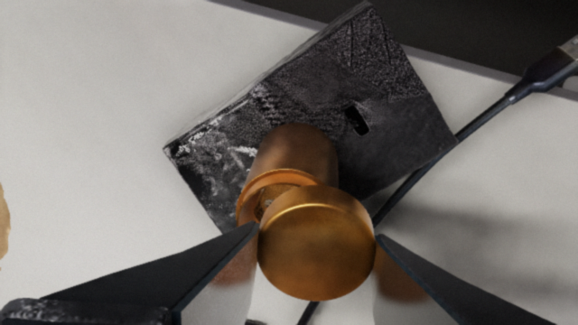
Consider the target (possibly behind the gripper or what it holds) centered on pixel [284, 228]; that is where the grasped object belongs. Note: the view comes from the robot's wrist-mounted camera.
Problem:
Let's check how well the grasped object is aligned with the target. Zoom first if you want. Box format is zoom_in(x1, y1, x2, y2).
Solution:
zoom_in(160, 25, 460, 325)
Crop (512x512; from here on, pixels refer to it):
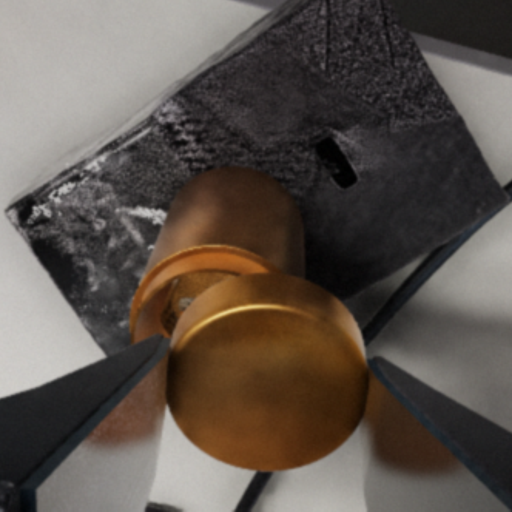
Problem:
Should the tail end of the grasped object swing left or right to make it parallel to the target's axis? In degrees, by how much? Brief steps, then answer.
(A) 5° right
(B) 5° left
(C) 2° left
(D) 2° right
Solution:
Leading end at (266,357)
10 mm back along its center line: (266,391)
If it were straight, that would be at (265,387)
The difference has a component of 1.7 px right
At about 6.19 px/mm, that's 1.7 / 6.19 = 0.3 mm
Its tail end leans asin(0.3 / 10) = 2° that way, so its leading end points left
Final answer: C
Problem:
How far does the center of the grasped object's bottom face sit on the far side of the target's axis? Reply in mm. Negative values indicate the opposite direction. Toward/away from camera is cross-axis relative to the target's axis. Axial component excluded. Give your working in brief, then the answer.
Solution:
Leading end at (266,357), target at (213,346)
Gap along the axis ≈ 7.1 mm
Pushed straight on, it lands at (268,339)
Its miss has a component of 14.1 px towards the camera
Scale that way ≈ 4.96 px/mm
Offset = 14.1 / 4.96 = 2.8 mm
Final answer: -2.8
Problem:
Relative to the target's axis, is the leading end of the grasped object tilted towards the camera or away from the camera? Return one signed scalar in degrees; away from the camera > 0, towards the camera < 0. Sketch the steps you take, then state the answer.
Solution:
If it were straight, the grasped object would be seen about 28° from end-on
It's seen about 33° from end-on
Its tail end leans 33 - 28 = 5° away from the camera, so its leading end points towards the camera
Final answer: -5
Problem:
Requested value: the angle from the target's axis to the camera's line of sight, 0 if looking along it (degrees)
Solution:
28°
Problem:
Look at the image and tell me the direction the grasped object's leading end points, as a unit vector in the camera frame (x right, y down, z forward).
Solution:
[0.06, -0.43, 0.90]
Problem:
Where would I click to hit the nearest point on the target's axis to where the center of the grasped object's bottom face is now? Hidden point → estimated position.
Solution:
(210,365)
